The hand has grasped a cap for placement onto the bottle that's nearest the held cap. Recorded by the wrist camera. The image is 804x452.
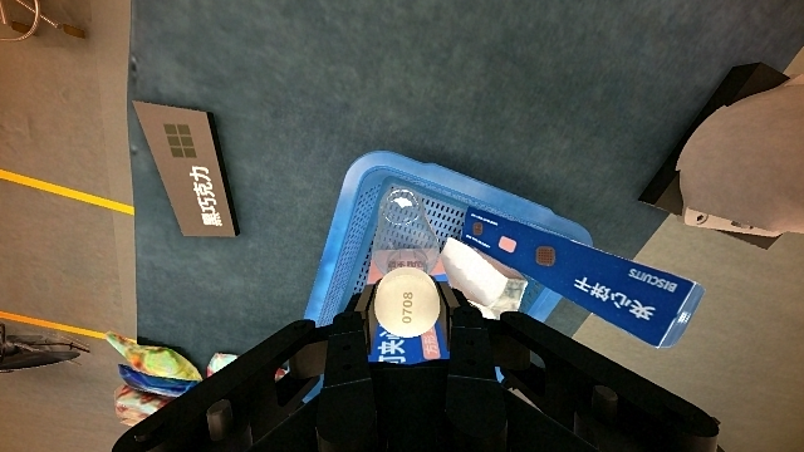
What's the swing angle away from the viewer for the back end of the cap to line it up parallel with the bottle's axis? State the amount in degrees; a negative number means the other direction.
13

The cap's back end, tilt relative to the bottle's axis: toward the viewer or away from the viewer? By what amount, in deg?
Toward, 13°

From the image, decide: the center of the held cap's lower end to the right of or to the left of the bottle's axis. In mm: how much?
Left, 2.1 mm

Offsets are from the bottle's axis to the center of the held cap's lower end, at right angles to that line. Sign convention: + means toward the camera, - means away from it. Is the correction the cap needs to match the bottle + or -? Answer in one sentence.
The correction is -.

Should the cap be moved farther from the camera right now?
Yes
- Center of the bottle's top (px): (408, 274)
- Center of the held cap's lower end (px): (406, 294)
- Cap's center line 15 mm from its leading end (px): (407, 306)
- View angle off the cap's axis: 25°
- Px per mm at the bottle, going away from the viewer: 1.1
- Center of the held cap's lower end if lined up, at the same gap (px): (411, 307)
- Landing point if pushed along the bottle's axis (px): (404, 263)
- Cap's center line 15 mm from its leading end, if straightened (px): (407, 311)
